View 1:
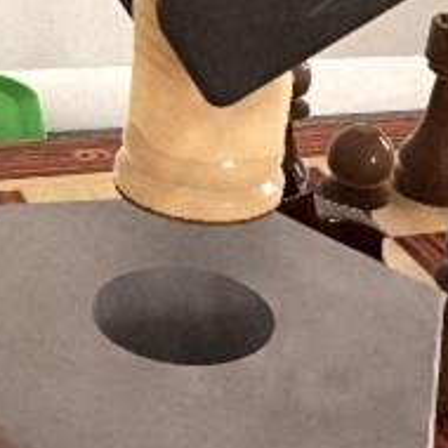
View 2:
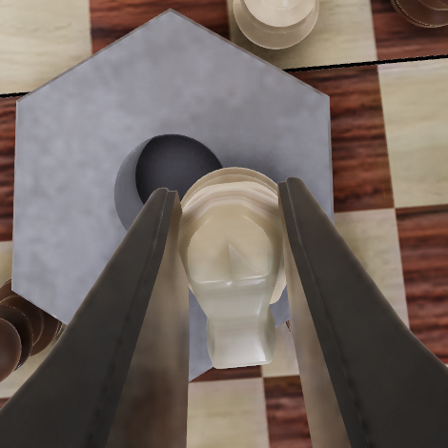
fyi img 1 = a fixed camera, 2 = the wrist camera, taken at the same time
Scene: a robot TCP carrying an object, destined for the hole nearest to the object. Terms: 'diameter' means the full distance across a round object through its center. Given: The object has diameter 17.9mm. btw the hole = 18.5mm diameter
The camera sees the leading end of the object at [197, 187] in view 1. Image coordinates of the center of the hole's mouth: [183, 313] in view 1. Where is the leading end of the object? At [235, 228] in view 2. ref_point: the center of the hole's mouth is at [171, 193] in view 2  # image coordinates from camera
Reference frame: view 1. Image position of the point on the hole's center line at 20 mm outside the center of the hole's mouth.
[204, 132]
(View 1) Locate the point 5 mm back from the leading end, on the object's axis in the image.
[203, 144]
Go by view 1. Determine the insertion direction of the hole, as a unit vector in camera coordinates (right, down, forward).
[-0.12, 0.89, 0.43]
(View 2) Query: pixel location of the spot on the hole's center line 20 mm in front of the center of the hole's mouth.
[154, 214]
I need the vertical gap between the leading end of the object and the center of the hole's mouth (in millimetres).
9 mm
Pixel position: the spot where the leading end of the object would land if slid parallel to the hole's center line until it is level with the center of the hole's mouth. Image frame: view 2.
[237, 217]
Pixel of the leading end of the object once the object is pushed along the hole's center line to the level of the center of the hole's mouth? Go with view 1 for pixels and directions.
[189, 259]
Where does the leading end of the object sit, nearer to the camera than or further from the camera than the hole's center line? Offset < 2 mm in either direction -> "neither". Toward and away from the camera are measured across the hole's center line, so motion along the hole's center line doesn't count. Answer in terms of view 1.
Further
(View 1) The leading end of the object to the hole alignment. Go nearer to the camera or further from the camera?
Nearer
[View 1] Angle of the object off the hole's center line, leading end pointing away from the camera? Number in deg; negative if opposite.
-2
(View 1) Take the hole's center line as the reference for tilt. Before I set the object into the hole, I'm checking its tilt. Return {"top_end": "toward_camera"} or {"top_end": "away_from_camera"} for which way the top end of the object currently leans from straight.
{"top_end": "away_from_camera"}
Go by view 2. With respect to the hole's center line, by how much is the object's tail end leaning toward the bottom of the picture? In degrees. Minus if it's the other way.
1
